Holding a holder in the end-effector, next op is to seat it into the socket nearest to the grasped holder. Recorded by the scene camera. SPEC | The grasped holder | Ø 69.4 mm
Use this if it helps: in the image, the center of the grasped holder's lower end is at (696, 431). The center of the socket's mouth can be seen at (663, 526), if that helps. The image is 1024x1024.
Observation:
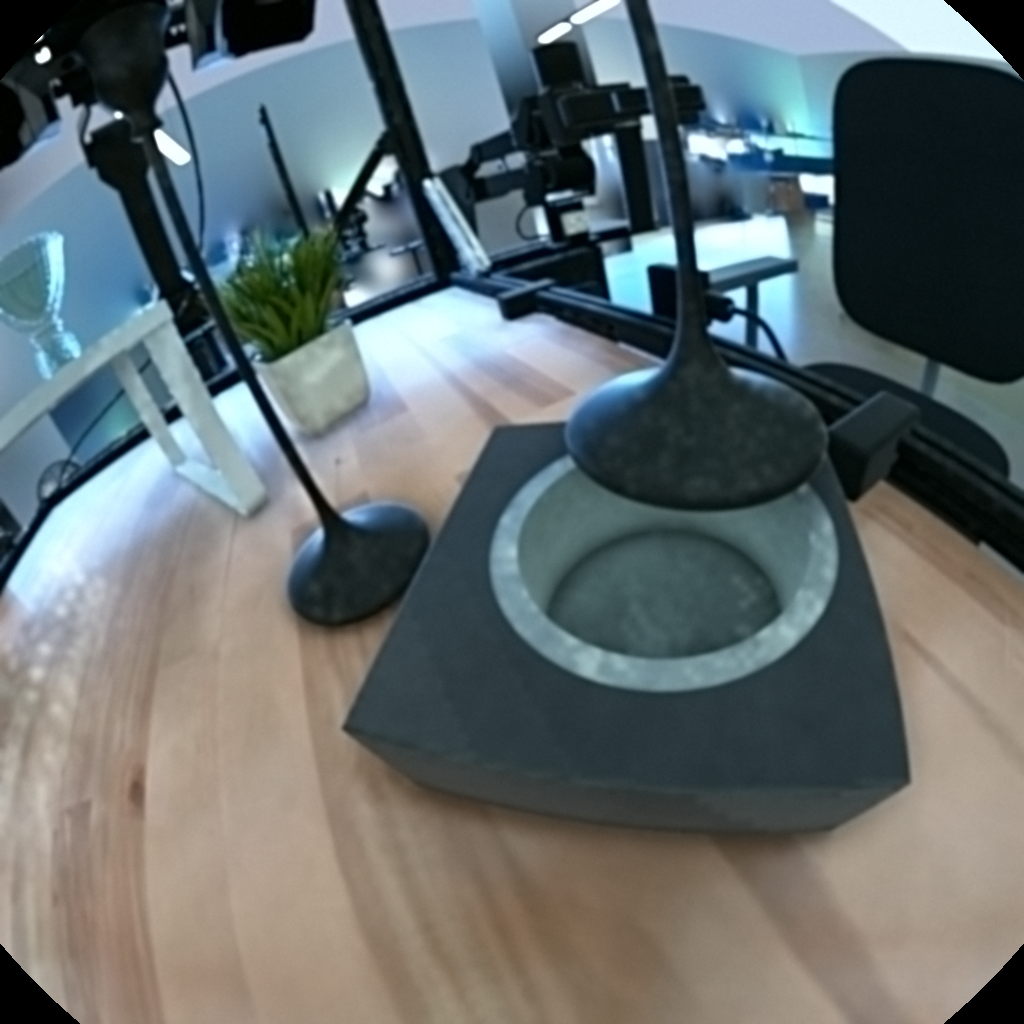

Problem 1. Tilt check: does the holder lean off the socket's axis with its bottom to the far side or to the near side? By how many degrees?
3 degrees to the near side
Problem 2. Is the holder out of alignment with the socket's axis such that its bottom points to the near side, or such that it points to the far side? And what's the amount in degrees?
3 degrees to the near side
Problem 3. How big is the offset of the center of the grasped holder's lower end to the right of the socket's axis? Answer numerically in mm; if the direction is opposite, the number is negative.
8.8
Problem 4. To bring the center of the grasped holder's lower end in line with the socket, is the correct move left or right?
Left
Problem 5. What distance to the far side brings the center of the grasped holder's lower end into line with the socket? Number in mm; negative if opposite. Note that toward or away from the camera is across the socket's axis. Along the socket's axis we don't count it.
-25.1
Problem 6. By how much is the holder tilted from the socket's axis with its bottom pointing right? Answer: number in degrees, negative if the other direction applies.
-1
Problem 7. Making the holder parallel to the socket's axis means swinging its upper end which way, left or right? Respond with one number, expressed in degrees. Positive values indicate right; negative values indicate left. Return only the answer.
-1
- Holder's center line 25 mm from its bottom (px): (693, 340)
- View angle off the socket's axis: 46 degrees
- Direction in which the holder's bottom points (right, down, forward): [0.21, 0.78, 0.59]
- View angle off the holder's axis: 61 degrees
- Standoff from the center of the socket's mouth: 10.6 mm
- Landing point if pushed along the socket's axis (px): (696, 463)
